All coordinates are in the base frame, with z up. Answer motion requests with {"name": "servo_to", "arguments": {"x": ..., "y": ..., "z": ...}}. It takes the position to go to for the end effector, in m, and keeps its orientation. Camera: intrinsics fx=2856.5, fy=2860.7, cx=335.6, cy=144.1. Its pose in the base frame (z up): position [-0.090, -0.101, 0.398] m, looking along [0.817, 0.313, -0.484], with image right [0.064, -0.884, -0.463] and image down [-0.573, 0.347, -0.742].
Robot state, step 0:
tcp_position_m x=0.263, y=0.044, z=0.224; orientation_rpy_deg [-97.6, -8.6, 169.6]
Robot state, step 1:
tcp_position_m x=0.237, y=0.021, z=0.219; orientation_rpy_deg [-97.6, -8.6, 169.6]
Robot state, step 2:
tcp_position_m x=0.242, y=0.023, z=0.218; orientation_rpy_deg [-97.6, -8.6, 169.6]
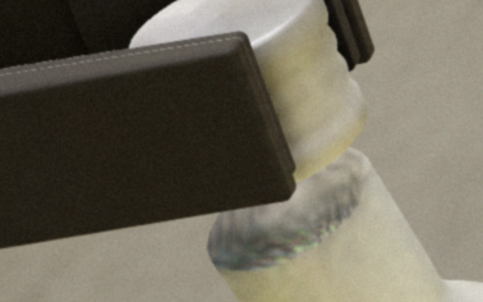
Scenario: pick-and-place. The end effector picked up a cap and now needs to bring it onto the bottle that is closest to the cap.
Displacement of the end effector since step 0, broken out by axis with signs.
x=-0.021, y=-0.021, z=-0.006
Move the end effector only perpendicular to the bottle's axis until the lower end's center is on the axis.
{"name": "servo_to", "arguments": {"x": 0.242, "y": 0.026, "z": 0.218}}
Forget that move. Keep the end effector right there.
{"name": "servo_to", "arguments": {"x": 0.242, "y": 0.023, "z": 0.218}}
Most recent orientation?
[-97.6, -8.6, 169.6]
